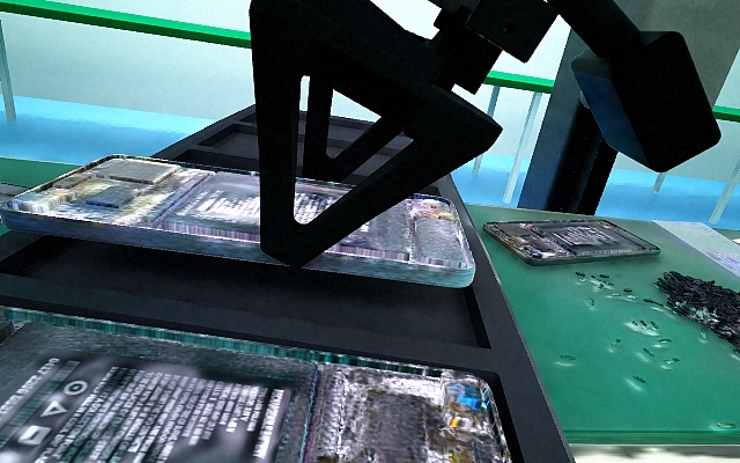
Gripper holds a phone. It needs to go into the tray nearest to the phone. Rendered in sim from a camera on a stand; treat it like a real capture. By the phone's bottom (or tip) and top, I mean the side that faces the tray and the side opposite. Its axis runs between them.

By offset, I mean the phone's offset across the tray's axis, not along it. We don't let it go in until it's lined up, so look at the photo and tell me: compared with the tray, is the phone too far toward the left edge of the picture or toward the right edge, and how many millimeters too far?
Toward the left edge, 3.6 mm

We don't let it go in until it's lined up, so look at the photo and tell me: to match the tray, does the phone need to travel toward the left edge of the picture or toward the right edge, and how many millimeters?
Toward the right edge, 3.6 mm

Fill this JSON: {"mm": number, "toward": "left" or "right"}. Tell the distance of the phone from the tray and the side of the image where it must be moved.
{"mm": 3.6, "toward": "right"}
